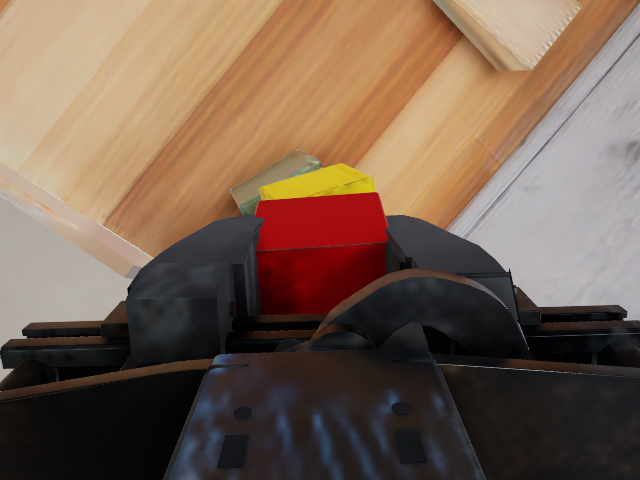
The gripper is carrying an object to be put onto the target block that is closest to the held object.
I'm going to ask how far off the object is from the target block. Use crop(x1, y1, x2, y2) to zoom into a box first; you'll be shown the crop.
crop(170, 80, 440, 350)
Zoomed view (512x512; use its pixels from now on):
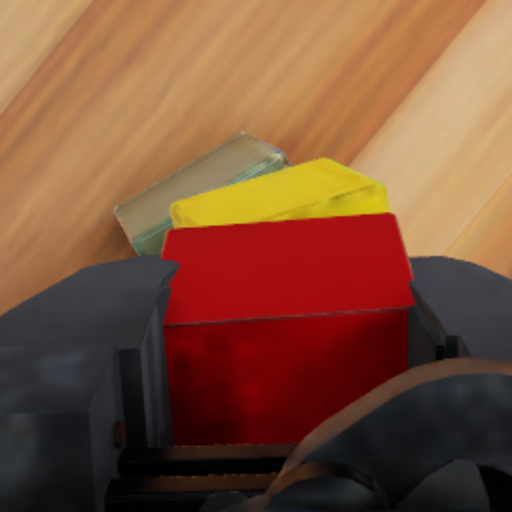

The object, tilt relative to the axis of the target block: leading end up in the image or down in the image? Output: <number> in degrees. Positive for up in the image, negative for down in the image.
+9

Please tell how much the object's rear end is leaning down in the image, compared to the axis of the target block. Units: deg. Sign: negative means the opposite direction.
+9

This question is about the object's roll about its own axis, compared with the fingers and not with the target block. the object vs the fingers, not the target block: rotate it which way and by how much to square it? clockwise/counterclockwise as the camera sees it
clockwise, 3°

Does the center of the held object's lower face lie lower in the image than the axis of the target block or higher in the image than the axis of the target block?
higher

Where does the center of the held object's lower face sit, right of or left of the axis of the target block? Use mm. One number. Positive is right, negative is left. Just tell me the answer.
-8.3

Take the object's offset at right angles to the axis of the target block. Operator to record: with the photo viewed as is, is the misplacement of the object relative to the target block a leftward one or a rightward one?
Leftward

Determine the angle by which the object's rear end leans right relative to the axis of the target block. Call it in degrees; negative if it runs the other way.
-15

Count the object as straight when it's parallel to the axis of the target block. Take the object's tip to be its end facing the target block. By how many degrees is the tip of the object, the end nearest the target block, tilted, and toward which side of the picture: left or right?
15° to the right

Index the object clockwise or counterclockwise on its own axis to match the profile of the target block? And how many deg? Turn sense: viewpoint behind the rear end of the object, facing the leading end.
counterclockwise, 8 deg

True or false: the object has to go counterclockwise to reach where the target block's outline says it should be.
True.

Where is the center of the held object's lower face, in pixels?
(288, 317)

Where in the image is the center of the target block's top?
(318, 302)

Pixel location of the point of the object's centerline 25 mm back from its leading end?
(290, 414)

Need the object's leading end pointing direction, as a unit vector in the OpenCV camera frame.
[0.00, -0.42, 0.91]

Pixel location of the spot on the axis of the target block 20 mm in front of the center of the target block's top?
(364, 344)

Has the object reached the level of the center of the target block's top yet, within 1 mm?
no

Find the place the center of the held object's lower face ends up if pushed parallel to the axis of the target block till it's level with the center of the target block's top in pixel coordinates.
(263, 291)
